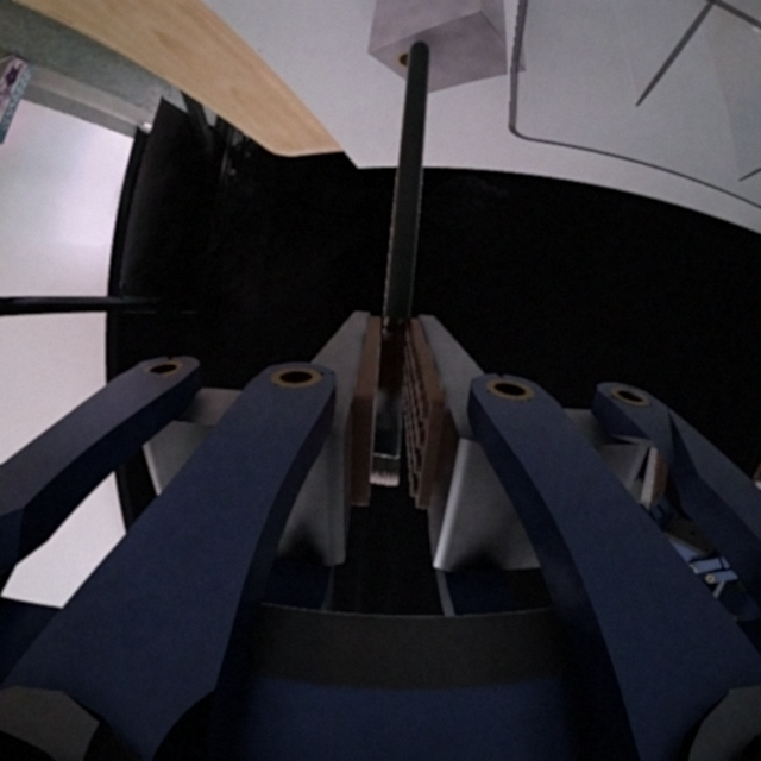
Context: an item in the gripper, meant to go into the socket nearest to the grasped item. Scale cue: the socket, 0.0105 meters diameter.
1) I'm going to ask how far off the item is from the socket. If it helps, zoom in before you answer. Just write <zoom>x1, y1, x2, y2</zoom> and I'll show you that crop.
<zoom>360, 0, 500, 140</zoom>
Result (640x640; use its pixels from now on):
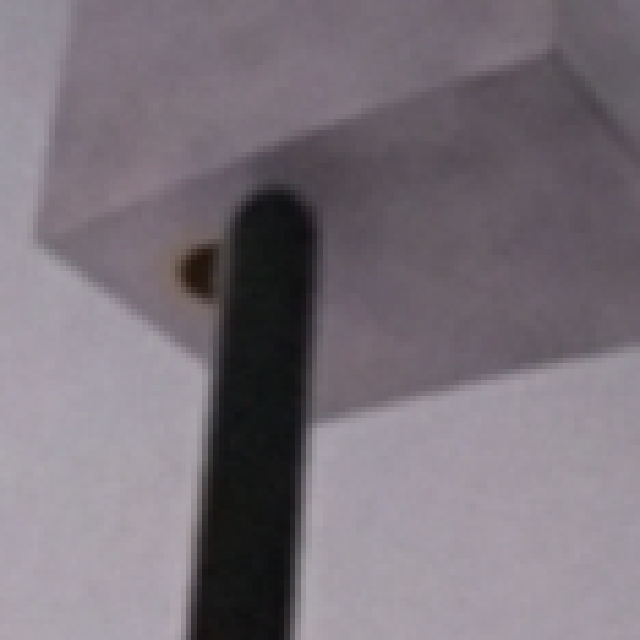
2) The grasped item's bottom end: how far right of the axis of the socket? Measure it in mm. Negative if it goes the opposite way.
+2
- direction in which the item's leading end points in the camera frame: [0.09, -0.99, -0.12]
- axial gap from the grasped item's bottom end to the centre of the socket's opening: 2 mm
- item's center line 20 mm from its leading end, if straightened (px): (262, 371)
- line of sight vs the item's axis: 44°
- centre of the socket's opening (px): (239, 276)
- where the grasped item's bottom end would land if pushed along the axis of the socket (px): (278, 178)
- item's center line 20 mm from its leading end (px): (262, 364)
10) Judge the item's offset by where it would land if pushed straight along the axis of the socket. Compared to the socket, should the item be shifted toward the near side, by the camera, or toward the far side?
Toward the far side, 14 mm.
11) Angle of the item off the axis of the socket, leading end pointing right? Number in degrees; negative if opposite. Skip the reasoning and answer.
0
